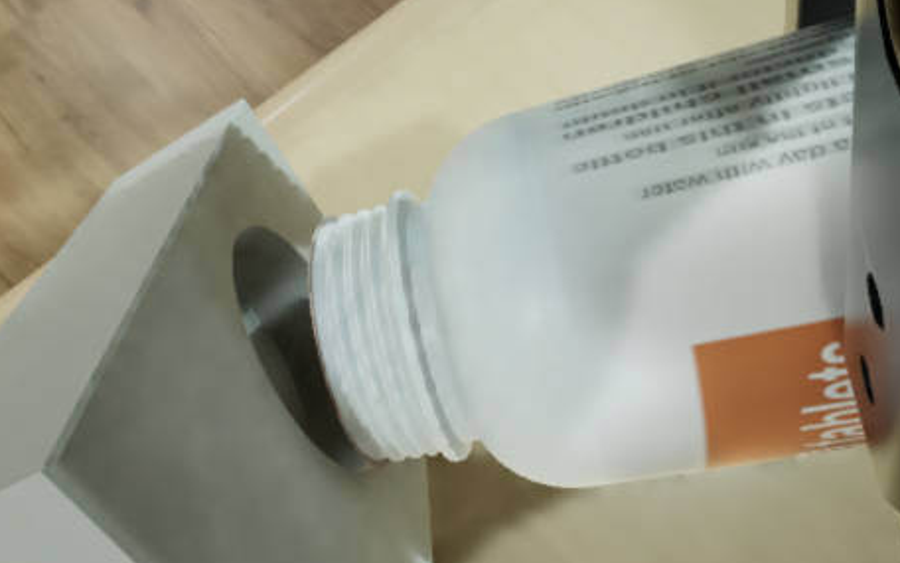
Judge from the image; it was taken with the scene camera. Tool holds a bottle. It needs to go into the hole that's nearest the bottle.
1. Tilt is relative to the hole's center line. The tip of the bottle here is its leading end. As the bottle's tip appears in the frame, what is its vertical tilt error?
Tip tilted up

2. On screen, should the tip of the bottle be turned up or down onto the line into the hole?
down

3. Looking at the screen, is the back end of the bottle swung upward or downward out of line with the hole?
downward

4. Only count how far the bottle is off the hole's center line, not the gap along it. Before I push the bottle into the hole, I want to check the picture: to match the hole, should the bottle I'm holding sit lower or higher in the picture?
higher

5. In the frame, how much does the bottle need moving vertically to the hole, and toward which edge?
2.3 mm, toward the top edge

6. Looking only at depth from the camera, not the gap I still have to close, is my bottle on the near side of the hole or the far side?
It's on the near side.
